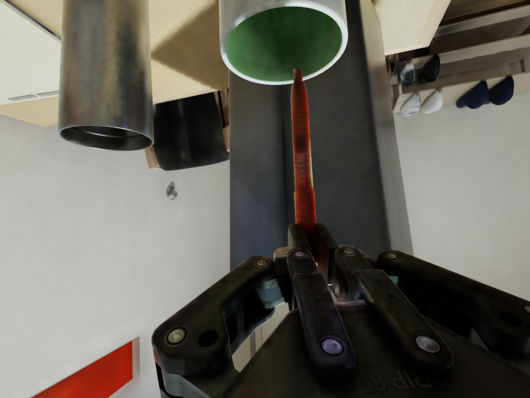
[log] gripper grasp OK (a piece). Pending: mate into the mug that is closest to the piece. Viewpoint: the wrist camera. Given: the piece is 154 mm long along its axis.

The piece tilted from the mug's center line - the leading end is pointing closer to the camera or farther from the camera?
Farther
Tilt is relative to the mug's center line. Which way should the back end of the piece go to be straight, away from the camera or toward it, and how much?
Away from the camera, 8 degrees.
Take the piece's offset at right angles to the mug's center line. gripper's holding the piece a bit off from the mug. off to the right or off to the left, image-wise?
to the right
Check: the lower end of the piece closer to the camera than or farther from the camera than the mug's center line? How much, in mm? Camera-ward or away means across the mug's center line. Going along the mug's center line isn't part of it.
Farther, 17.1 mm
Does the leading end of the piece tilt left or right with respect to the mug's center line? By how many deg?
Right, 1 degree
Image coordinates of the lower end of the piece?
(297, 70)
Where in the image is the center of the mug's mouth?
(283, 53)
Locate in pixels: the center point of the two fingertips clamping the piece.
(306, 236)
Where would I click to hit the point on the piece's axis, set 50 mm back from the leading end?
(300, 132)
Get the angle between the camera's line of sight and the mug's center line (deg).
57 degrees
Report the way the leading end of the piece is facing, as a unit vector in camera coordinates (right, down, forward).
[-0.02, -0.98, 0.22]
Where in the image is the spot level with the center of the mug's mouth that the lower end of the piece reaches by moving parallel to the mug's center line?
(297, 65)
